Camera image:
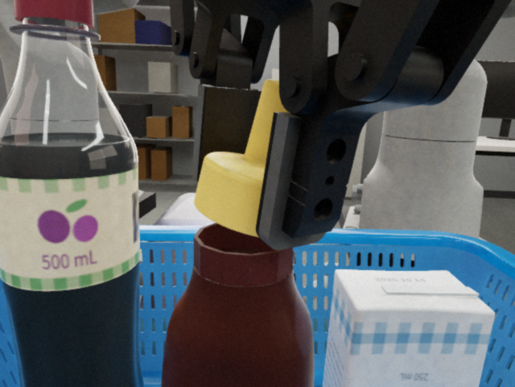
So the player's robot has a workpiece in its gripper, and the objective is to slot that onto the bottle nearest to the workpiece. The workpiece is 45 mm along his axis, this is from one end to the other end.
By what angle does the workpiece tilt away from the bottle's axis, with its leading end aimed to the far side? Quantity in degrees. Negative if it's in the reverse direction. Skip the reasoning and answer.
1

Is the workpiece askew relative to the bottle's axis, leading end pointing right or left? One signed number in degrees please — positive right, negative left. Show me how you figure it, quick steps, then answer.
Leading end at (251, 214)
30 mm back along its center line: (275, 129)
If it were straight, that would be at (255, 126)
The difference has a component of 20.2 px right
At about 3.07 px/mm, that's 20.2 / 3.07 = 6.6 mm
Its top leans asin(6.6 / 30) = 13° that way, so its leading end points left
Answer: -13

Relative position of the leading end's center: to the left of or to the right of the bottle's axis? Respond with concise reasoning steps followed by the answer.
Leading end at (251, 214), bottle at (244, 235)
Gap along the axis ≈ 7.4 mm
Pushed straight on, it lands at (250, 234)
Its miss has a component of 6.3 px right
Scale that way ≈ 2.87 px/mm
Offset = 6.3 / 2.87 = 2.2 mm
Answer: Right
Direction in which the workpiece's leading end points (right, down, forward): [-0.26, 0.93, 0.25]
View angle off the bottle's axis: 70°
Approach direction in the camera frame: [-0.04, 0.97, 0.24]
